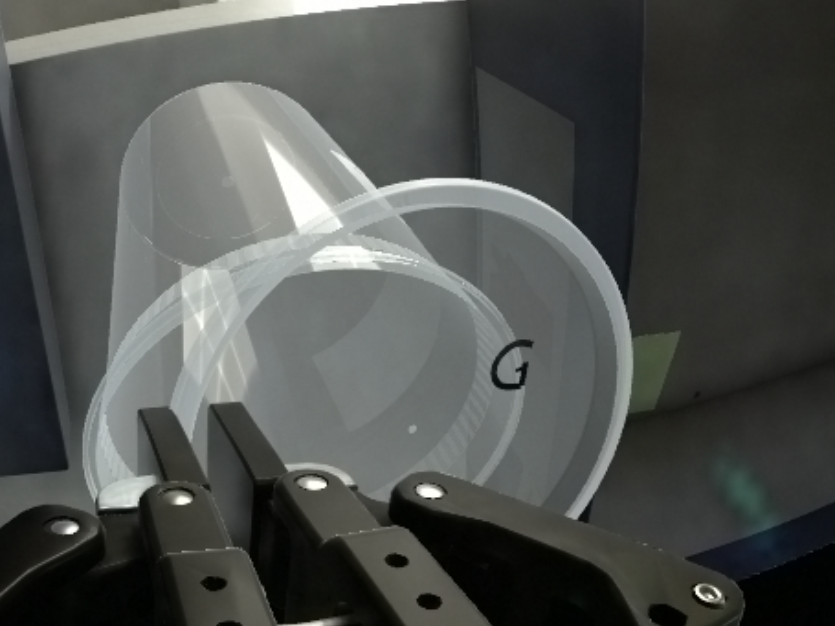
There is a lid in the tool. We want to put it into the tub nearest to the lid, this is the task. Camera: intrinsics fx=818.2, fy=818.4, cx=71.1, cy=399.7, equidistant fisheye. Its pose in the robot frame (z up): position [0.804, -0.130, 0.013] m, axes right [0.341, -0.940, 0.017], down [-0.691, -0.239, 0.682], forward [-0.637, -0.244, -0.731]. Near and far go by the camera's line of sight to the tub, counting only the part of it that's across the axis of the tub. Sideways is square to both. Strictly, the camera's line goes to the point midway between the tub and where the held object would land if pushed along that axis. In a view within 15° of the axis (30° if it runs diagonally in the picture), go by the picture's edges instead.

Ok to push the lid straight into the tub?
Not yet. Tilt the lid's rear end 9 degrees left and 13 degrees away from the camera, pivoting on its leading end. Shift the lid 24.5 mm left and 13.8 mm away from the camera. Then push it straight in.
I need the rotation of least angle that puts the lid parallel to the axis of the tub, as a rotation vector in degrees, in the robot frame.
[3, -15, 0]
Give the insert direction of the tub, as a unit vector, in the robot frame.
[0.00, 0.00, -1.00]
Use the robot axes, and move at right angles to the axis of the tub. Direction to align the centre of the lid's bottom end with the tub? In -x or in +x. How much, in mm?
-x, 27.4 mm
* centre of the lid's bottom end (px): (411, 428)
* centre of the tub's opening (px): (312, 448)
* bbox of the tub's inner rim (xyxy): [97, 268, 510, 573]
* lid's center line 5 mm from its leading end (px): (420, 439)
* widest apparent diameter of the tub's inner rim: 427 px
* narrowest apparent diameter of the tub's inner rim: 287 px
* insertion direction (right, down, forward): [-0.02, -0.68, 0.73]
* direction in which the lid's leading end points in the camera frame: [-0.05, -0.46, 0.89]
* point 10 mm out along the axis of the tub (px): (321, 477)
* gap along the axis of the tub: 16.7 mm
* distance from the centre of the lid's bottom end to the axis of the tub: 28.1 mm
